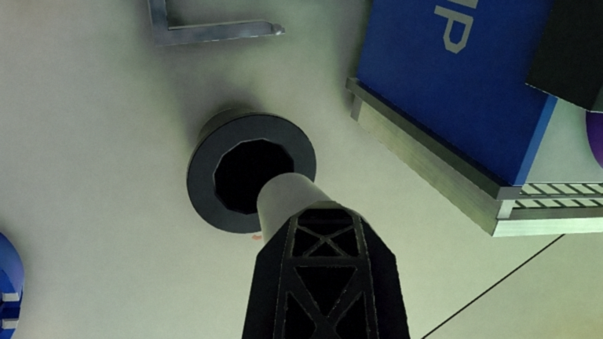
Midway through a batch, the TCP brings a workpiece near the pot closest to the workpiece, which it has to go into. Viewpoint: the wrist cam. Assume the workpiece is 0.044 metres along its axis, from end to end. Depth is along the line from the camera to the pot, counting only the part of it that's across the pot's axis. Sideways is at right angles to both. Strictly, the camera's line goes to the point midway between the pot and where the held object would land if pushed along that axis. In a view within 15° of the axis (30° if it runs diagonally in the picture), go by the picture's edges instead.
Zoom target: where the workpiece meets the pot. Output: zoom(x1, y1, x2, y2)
zoom(140, 60, 310, 230)
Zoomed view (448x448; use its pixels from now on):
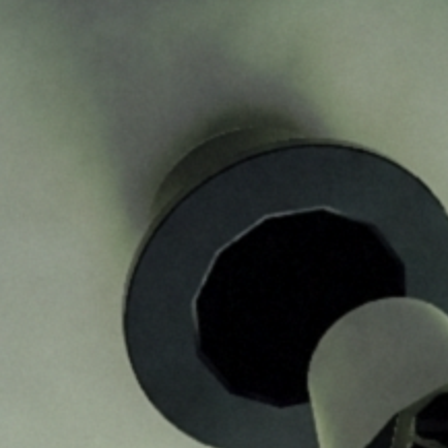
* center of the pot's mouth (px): (302, 310)
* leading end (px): (386, 368)
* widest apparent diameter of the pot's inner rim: 214 px
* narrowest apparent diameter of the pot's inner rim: 181 px
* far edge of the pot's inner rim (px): (349, 384)
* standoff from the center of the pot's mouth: 28.0 mm
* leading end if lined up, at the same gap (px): (362, 411)
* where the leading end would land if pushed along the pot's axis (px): (323, 271)

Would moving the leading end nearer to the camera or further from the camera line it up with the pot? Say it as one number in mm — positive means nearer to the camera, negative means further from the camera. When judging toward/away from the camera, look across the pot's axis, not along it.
-3.6

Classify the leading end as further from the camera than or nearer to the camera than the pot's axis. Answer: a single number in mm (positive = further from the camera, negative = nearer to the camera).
-3.6
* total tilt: 2 deg
